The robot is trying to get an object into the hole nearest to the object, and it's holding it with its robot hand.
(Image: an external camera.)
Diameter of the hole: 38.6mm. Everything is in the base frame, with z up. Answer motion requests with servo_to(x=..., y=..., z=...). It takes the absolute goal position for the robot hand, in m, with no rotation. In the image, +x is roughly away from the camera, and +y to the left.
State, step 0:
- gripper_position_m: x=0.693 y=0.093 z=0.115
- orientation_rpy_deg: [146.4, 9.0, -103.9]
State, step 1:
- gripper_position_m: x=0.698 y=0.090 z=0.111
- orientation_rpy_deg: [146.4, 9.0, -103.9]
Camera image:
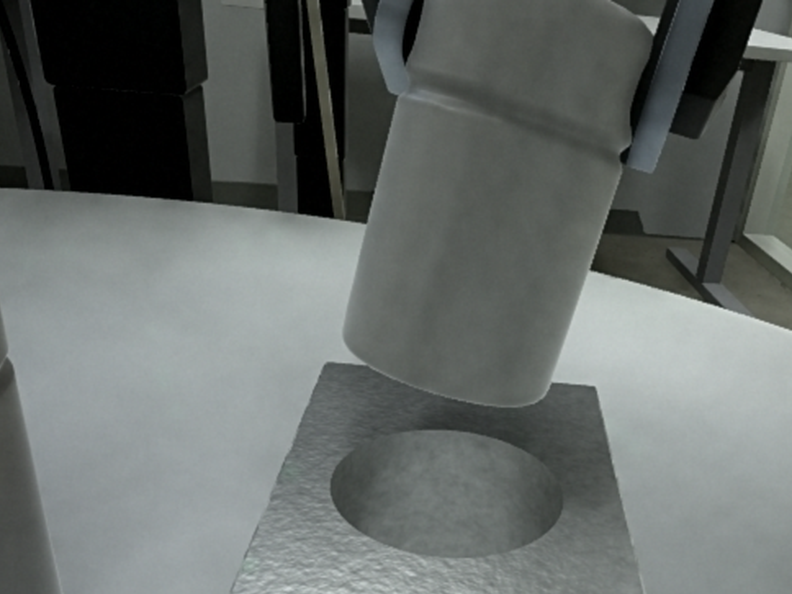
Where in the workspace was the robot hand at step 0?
x=0.693 y=0.093 z=0.115
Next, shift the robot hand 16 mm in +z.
servo_to(x=0.698, y=0.090, z=0.127)
